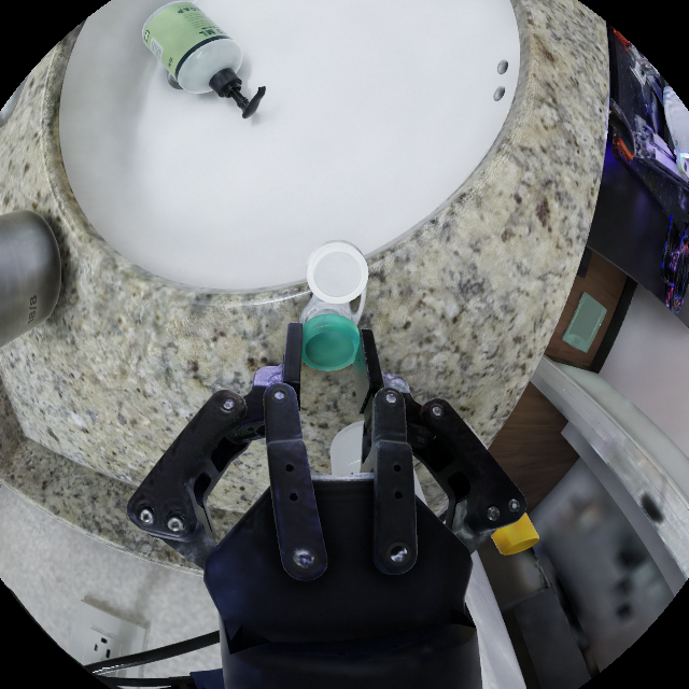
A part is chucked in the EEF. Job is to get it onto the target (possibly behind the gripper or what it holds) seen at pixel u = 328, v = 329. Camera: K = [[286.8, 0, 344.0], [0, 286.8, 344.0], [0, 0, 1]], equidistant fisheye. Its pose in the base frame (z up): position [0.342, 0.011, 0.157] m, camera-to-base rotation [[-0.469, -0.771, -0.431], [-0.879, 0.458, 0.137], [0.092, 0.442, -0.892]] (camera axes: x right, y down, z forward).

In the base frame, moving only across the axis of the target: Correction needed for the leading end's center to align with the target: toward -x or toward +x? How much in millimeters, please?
-x, 0.1 mm
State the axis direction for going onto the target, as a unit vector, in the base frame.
[0.00, 0.00, -1.00]
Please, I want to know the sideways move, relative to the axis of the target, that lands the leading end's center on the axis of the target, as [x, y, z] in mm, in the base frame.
[-0.1, 0.0, 0.0]
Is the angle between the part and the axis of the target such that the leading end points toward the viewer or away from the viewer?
toward
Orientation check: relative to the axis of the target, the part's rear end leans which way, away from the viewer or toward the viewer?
away
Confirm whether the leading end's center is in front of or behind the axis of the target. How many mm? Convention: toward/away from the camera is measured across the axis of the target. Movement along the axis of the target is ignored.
in front, 0.1 mm
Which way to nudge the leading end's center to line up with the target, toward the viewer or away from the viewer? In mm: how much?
away, 0.1 mm
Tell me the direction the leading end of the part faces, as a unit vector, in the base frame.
[0.24, -0.14, -0.96]
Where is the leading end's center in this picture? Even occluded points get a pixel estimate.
(329, 337)
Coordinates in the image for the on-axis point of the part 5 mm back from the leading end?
(329, 344)
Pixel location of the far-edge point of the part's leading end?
(331, 359)
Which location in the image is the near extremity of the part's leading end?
(326, 313)
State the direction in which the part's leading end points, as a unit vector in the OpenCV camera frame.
[-0.08, -0.68, 0.73]
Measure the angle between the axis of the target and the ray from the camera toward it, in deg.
23°
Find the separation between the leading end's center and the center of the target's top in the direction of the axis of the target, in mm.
11.2 mm
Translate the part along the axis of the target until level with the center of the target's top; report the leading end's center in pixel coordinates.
(328, 329)
